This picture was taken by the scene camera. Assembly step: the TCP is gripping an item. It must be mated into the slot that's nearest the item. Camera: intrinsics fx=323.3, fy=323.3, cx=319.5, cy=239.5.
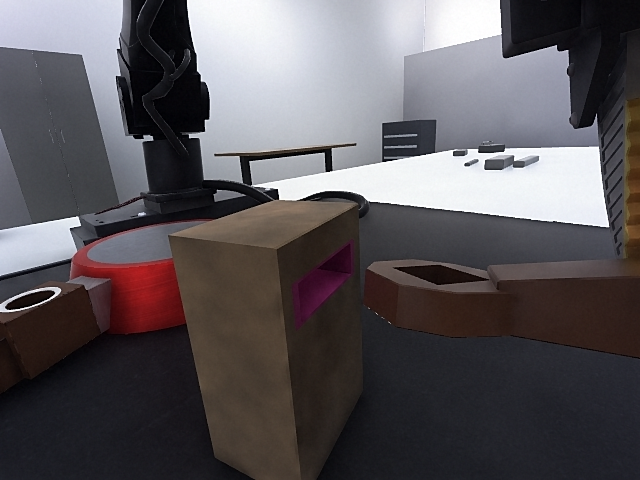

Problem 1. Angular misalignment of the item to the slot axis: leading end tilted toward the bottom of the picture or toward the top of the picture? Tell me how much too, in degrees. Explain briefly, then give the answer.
Leading end at (368, 282)
50 mm back along its center line: (587, 314)
If it were straight, that would be at (598, 318)
The difference has a component of 3.1 px toward the top of the picture
At about 4.68 px/mm, that's 3.1 / 4.68 = 0.7 mm
Its back end leans asin(0.7 / 50) = 1° that way, so its leading end points toward the bottom of the picture
Answer: 1° down

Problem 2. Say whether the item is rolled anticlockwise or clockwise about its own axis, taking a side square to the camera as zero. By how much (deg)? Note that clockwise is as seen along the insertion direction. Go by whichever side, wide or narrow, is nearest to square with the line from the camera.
16° anticlockwise

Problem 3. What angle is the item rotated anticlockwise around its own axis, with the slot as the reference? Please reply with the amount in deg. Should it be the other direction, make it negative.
-11

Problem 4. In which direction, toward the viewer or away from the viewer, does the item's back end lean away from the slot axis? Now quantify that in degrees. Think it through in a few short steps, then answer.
If it were straight, the item would be seen about 72° from end-on
It's seen about 79° from end-on
Its back end leans 79 - 72 = 7° away from the viewer, so its leading end points toward the viewer
Answer: 7° away

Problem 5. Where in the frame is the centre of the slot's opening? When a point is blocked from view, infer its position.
(329, 277)

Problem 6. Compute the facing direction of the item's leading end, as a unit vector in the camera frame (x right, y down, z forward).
[-0.93, -0.10, 0.35]

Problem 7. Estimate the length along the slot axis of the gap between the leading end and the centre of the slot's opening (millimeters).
11.9

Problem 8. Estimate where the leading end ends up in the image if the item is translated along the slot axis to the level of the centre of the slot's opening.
(330, 276)
